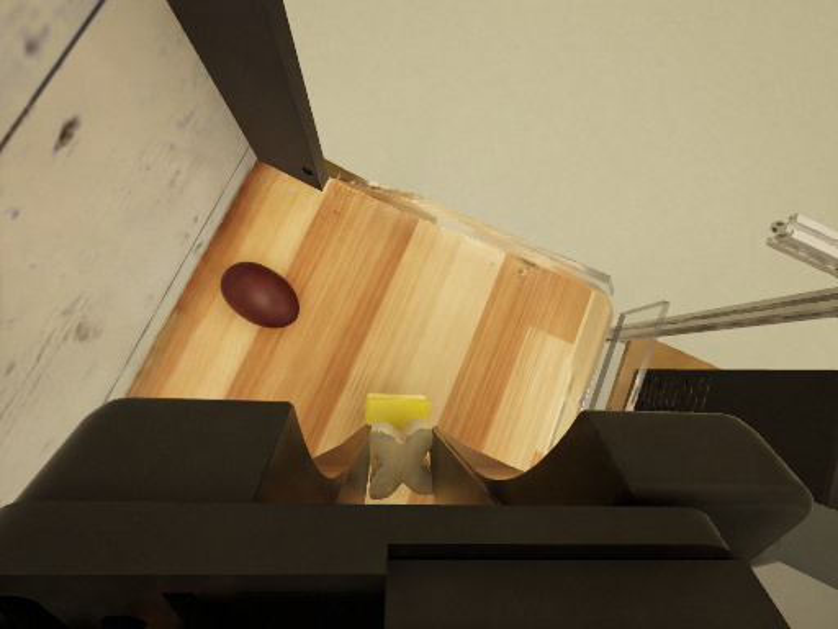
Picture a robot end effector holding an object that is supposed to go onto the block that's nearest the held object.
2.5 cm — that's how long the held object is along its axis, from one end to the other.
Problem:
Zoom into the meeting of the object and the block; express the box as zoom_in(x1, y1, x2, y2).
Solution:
zoom_in(270, 360, 440, 530)
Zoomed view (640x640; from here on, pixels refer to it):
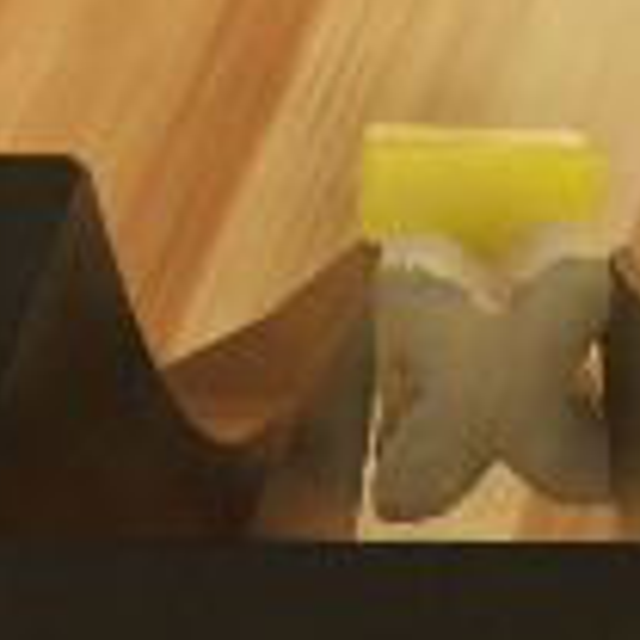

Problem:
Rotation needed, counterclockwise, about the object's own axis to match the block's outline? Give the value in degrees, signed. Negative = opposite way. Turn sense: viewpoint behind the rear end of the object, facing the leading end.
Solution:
-5

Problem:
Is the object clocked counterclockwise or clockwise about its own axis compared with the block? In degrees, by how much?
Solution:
Counterclockwise, 5°

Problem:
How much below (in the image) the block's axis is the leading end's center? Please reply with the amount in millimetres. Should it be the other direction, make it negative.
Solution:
5.9

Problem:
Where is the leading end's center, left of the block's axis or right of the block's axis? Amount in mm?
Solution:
Right, 1.0 mm

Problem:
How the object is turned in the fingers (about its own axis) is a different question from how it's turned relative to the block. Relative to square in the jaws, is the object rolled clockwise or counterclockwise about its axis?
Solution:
Counterclockwise
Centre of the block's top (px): [476, 271]
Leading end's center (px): [485, 329]
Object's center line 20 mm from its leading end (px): [493, 374]
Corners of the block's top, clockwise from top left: [361, 139], [600, 146], [592, 405], [347, 402]
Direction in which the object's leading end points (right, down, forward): [-0.09, 0.12, 0.99]
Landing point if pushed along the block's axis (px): [484, 324]
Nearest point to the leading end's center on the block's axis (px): [477, 276]
